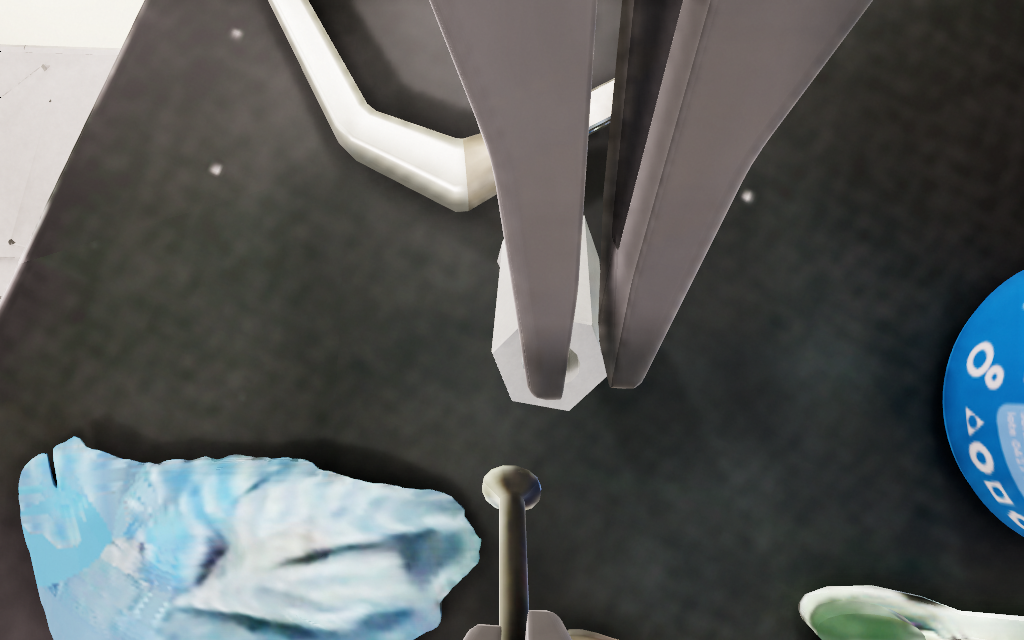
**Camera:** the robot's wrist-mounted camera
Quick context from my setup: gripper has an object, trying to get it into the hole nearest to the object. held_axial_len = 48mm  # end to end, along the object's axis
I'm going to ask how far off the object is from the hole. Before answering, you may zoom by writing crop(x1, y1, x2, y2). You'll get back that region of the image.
crop(330, 210, 760, 640)
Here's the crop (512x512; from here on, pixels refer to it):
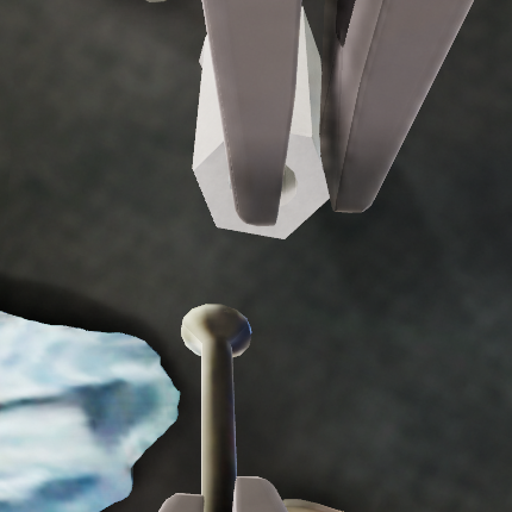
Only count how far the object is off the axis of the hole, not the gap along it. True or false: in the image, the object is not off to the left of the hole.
False
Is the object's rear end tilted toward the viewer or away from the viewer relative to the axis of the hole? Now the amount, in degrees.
1° toward
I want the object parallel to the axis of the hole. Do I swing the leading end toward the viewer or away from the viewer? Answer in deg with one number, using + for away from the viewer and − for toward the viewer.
-1
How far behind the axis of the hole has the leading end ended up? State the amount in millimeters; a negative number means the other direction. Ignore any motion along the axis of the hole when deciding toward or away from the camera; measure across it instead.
2.4
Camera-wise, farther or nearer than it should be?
Farther
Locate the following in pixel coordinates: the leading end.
(216, 327)
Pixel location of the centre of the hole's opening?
(263, 183)
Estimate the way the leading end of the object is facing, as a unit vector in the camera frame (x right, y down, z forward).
[0.02, -0.47, 0.88]
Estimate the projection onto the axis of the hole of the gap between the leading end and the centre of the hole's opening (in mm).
28.2
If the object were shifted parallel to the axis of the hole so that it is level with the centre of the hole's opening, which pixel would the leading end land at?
(223, 197)
